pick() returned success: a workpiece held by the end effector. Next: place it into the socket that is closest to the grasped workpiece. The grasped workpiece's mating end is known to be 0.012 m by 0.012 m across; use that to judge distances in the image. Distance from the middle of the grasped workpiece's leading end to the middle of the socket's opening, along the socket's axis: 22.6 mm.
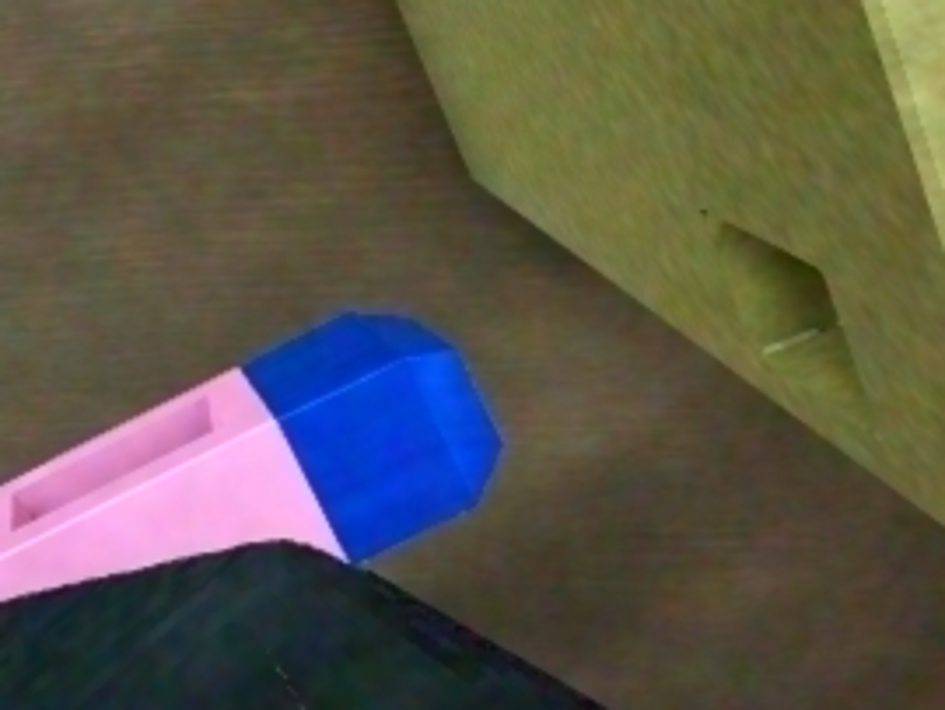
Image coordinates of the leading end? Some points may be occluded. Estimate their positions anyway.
[457, 378]
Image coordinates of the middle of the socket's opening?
[785, 317]
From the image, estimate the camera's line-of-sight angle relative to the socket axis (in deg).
70
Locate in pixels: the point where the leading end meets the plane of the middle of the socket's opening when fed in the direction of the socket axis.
[772, 248]
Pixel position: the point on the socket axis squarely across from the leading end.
[481, 438]
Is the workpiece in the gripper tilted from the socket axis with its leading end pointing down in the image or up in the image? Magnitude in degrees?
4 deg up
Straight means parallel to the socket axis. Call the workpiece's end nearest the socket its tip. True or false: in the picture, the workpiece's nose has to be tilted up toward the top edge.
False
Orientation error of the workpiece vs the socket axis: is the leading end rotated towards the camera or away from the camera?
away
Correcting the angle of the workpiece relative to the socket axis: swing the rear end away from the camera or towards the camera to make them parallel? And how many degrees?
6 deg away
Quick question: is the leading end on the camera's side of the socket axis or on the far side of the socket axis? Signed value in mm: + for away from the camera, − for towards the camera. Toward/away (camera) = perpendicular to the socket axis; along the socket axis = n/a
-5
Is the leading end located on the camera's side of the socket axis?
yes
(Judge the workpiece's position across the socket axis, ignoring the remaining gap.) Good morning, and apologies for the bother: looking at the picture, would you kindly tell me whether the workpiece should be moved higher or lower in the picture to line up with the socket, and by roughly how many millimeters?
Lower, by 5 mm
